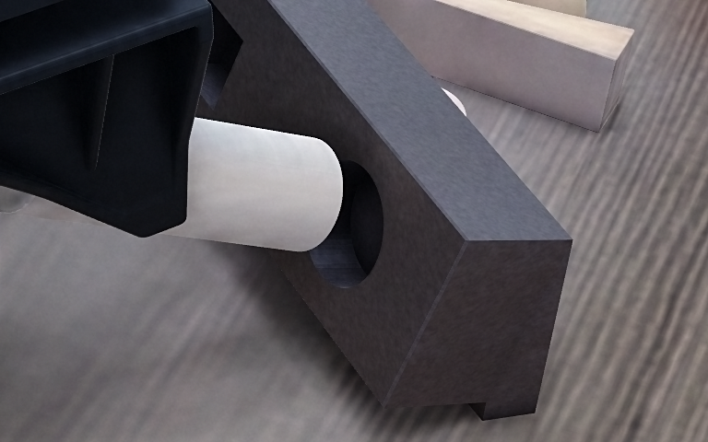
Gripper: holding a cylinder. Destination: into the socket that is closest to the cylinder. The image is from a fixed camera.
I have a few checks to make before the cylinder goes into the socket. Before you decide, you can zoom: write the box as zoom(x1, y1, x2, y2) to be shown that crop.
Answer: zoom(90, 0, 440, 350)
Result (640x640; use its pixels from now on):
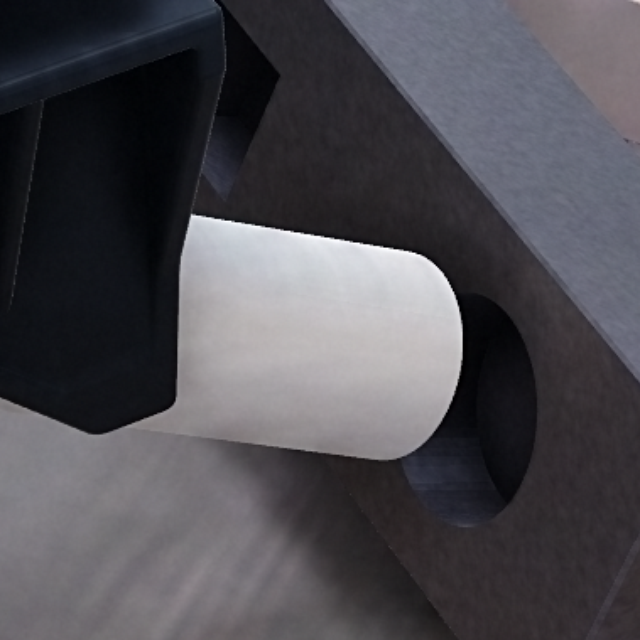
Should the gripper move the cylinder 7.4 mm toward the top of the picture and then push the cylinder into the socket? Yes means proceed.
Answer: No. That move goes the wrong way. Swing the cylinder's tail end 6° toward the bottom of the picture and 4° to the far side, pivoting on its leading end. Move the cylinder 7.4 mm toward the bottom of the picture. Then slide it straight in.
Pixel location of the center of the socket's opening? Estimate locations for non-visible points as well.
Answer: (463, 409)
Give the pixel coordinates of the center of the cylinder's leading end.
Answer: (393, 355)
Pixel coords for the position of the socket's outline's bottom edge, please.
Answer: (463, 527)
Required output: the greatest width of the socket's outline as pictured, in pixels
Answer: 234 px
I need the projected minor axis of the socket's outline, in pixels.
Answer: 143 px
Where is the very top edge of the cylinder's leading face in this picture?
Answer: (402, 251)
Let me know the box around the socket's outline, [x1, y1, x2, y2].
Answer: [393, 292, 536, 526]
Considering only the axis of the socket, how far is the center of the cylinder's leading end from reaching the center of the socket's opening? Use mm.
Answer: 11.7 mm
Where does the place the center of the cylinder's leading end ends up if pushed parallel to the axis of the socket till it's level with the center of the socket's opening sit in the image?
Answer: (460, 356)
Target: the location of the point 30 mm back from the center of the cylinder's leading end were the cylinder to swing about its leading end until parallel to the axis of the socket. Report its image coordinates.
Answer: (213, 354)
